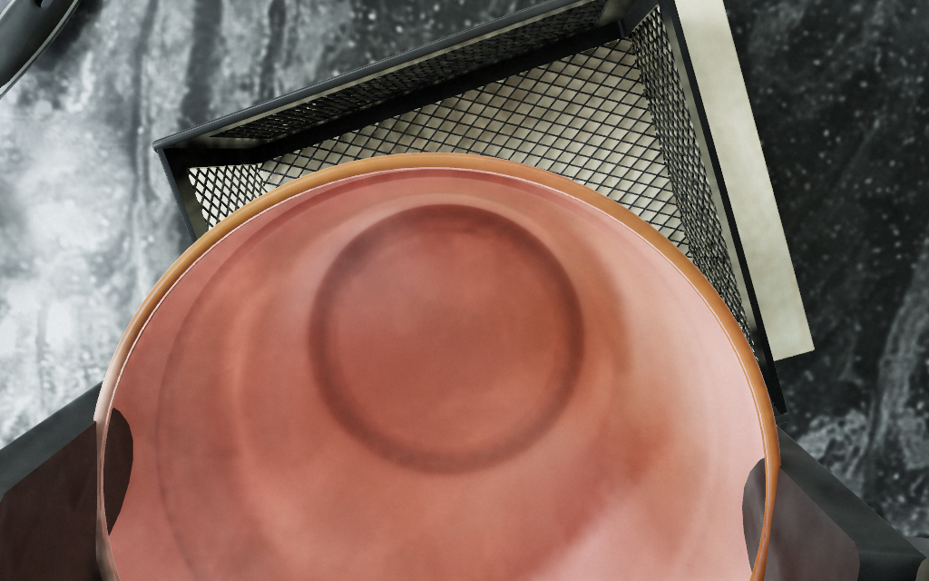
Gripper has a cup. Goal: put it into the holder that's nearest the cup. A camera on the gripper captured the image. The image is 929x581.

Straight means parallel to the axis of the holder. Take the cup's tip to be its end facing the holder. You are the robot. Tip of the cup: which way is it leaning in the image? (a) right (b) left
b
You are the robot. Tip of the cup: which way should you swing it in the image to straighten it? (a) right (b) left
a
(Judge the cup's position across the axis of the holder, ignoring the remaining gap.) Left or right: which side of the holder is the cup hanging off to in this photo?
left
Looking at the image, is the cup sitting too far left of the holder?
Yes
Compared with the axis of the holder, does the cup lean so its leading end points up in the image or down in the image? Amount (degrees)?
1° down
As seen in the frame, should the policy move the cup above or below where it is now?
Above
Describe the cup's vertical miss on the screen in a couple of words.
Too far down
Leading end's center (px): (446,340)
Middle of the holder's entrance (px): (472,281)
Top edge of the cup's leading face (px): (446,206)
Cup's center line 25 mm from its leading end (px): (443,370)
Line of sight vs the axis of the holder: 10°
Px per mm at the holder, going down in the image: 4.7
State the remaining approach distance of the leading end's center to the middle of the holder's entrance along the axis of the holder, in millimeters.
Unclear when looking along the axis: probably 0 to 7 mm. A look from the side would settle it.
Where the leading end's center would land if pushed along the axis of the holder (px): (448,335)
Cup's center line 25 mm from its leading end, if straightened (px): (433,373)
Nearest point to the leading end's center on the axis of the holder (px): (471,284)
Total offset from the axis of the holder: 13 mm
